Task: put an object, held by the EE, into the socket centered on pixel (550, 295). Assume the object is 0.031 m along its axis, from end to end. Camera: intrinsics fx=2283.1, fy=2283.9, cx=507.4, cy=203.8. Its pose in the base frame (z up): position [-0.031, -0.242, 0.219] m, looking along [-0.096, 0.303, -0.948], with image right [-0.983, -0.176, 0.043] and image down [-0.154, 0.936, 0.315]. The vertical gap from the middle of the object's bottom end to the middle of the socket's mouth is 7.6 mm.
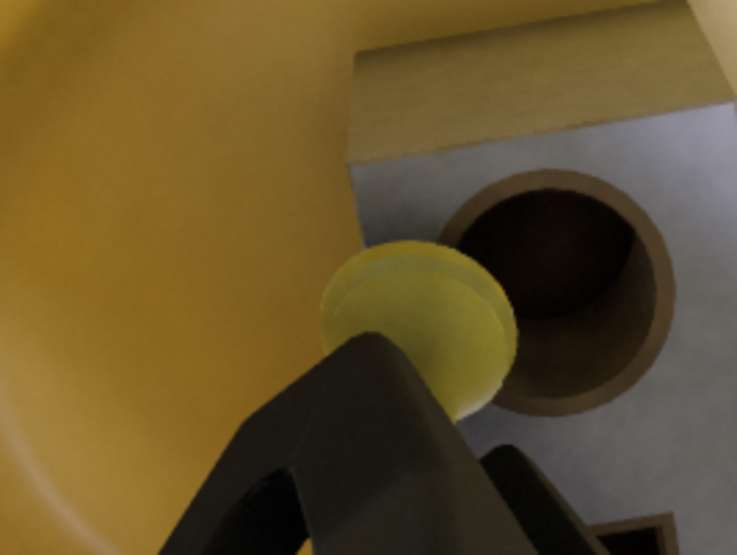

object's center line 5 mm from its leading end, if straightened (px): [419, 343]
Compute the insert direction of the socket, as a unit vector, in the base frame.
[0.00, 0.00, -1.00]
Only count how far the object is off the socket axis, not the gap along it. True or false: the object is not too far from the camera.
True
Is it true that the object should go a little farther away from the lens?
Yes
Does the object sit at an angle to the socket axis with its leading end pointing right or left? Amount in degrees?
right, 7°
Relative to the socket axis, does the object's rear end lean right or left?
left
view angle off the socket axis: 21°
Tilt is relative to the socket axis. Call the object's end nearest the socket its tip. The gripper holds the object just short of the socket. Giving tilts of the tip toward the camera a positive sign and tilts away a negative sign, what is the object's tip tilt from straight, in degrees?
+19°
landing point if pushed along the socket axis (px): [418, 287]
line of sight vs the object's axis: 41°
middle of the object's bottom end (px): [419, 320]
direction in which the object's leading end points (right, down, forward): [0.06, -0.61, 0.79]
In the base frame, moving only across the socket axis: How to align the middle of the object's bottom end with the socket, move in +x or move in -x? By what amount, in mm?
-x, 11 mm
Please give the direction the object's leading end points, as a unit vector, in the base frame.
[-0.04, -0.34, -0.94]
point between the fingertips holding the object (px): [388, 438]
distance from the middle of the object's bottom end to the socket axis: 11 mm
